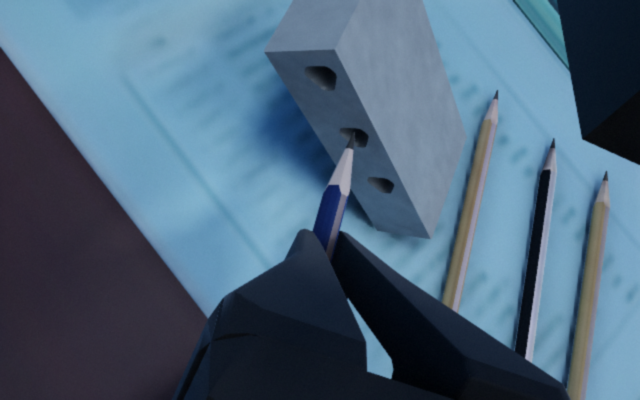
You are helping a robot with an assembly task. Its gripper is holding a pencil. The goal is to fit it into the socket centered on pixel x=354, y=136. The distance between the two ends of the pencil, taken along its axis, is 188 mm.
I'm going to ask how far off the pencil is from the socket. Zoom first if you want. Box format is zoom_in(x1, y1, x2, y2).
zoom_in(280, 20, 460, 200)
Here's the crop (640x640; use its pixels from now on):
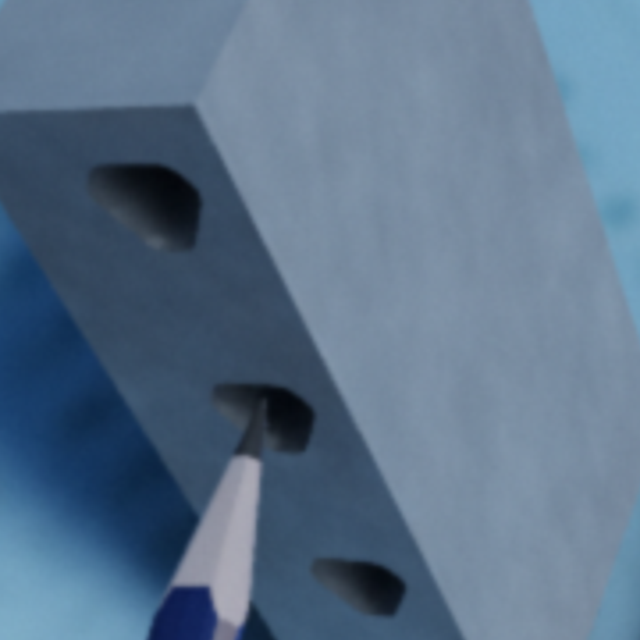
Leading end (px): [263, 399]
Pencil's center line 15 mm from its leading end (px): [219, 564]
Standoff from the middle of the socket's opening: 4.3 mm
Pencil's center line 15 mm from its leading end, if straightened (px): [193, 553]

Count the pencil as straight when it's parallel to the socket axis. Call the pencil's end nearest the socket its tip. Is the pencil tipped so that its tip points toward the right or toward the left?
Its tip points toward the left.

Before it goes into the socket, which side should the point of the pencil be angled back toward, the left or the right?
It should be angled back toward the right.

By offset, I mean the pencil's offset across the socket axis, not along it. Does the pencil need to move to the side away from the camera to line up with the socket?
Yes

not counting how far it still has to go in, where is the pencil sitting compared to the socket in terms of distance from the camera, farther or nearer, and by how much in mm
nearer, 8.9 mm
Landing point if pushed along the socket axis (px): [282, 357]
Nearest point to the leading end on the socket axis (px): [248, 456]
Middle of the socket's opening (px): [266, 415]
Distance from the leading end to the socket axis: 8.9 mm
